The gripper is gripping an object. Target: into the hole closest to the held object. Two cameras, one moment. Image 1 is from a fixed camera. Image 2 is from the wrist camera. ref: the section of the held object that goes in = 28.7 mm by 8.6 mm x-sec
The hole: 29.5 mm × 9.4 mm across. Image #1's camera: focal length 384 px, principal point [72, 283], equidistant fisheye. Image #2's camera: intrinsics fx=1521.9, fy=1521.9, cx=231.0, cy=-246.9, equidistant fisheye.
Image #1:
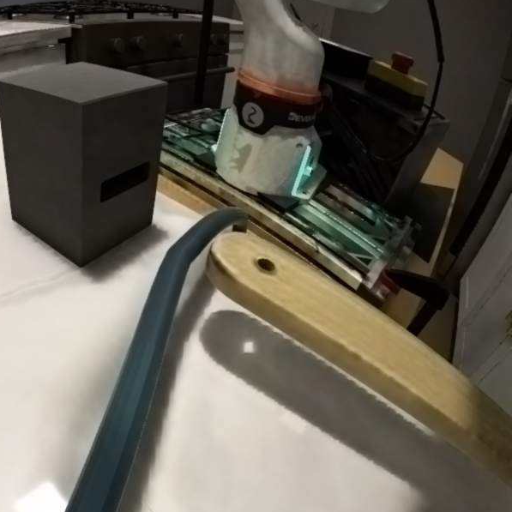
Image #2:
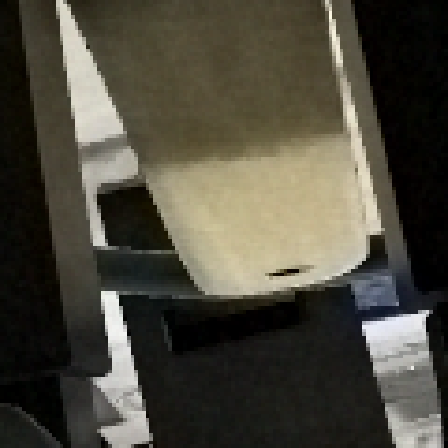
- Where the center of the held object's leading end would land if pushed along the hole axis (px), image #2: [278, 302]
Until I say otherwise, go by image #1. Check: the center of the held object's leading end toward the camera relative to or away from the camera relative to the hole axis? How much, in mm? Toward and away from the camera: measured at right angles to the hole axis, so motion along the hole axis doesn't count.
Toward, 7.0 mm
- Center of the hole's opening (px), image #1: [126, 181]
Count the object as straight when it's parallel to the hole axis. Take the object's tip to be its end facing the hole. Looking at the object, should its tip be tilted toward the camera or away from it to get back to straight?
away
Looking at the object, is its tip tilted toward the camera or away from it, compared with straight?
toward
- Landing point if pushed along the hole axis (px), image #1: [110, 190]
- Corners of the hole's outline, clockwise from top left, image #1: [100, 182], [150, 160], [148, 179], [100, 204]
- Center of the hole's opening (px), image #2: [235, 316]
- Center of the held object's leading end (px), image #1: [212, 246]
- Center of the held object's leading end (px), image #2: [283, 267]
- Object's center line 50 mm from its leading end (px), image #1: [344, 327]
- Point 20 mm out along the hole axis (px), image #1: [166, 201]
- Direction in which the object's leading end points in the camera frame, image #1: [-0.72, -0.50, 0.48]
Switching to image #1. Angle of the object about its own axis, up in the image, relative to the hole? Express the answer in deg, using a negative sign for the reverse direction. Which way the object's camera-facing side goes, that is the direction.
3.4
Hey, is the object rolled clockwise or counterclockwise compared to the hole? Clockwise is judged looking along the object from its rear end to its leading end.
Clockwise
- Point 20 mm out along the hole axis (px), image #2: [234, 303]
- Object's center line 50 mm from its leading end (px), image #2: [265, 208]
